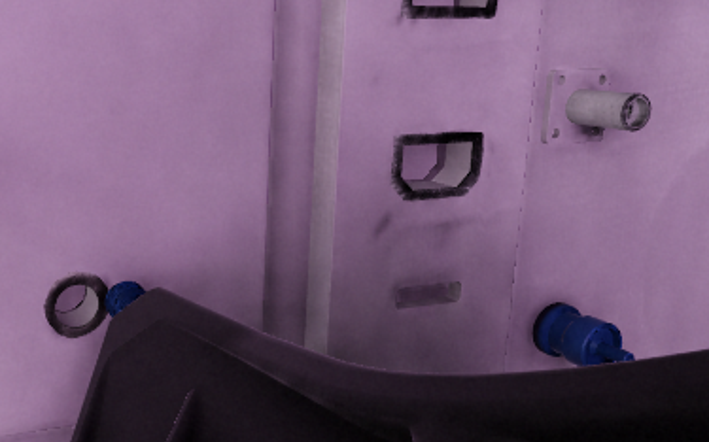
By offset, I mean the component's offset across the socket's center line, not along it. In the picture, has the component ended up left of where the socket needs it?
No
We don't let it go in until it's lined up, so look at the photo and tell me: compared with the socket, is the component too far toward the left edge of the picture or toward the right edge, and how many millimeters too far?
Toward the right edge, 9 mm
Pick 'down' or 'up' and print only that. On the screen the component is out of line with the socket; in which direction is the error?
up
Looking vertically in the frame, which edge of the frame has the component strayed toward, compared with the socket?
The top edge
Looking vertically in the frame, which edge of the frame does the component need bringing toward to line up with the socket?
The bottom edge
